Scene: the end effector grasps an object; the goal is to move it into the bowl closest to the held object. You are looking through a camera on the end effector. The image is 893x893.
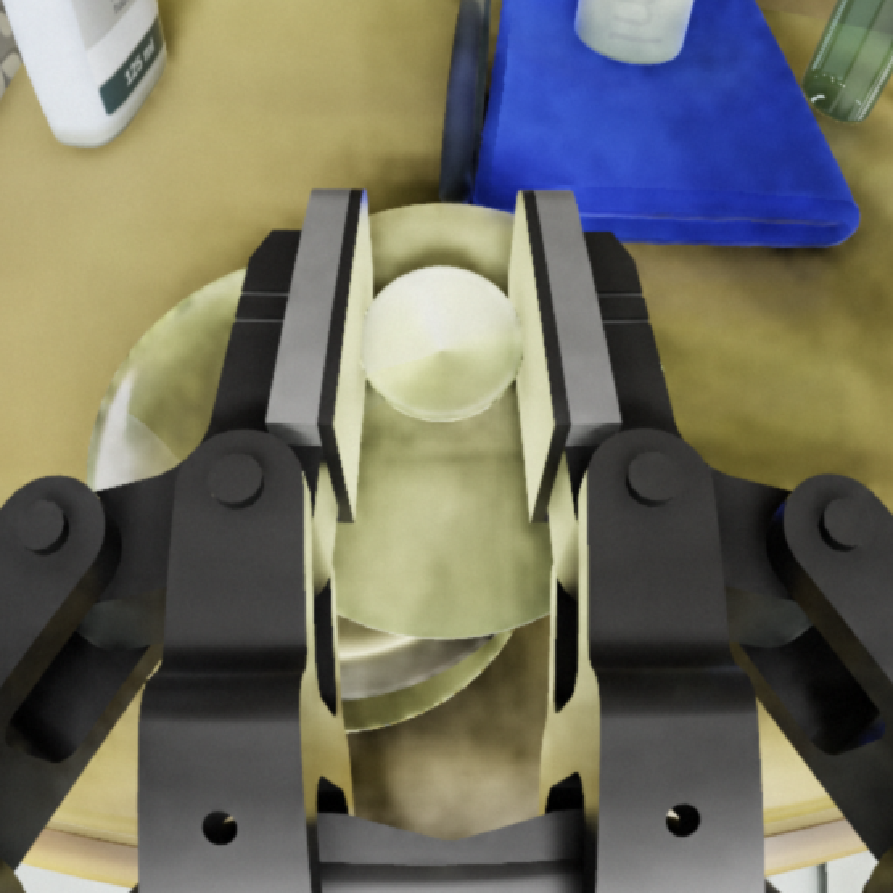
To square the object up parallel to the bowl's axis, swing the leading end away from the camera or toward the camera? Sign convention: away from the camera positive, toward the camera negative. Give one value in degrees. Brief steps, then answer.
Leading end at [442, 405]
20 mm back along its center line: [441, 363]
If it were straight, that would be at [450, 338]
The difference has a component of 22.8 px toward the camera
At about 6.22 px/mm, that's 22.8 / 6.22 = 3.7 mm
Its rear end leans asin(3.7 / 20) = 11° that way, so its leading end points away from the camera
Answer: -11
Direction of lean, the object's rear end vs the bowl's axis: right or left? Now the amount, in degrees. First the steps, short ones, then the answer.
Leading end at [442, 405]
20 mm back along its center line: [441, 363]
If it were straight, that would be at [450, 338]
The difference has a component of 10.9 px left
At about 7.23 px/mm, that's 10.9 / 7.23 = 1.5 mm
Its rear end leans asin(1.5 / 20) = 4° that way, so its leading end points right
Answer: left, 4 degrees
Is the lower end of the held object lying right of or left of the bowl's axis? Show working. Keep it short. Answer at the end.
Leading end at [442, 405], bowl at [318, 448]
Gap along the axis ≈ 15.9 mm
Pushed straight in, it lands at [438, 445]
Its miss has a component of 120.2 px right
Scale that way ≈ 5.57 px/mm
Offset = 120.2 / 5.57 = 21.6 mm
Answer: right
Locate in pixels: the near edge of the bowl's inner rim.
[326, 683]
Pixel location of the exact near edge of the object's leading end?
[466, 638]
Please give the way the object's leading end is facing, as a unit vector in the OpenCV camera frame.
[-0.02, 0.41, 0.91]
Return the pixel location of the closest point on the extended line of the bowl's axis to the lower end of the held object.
[309, 408]
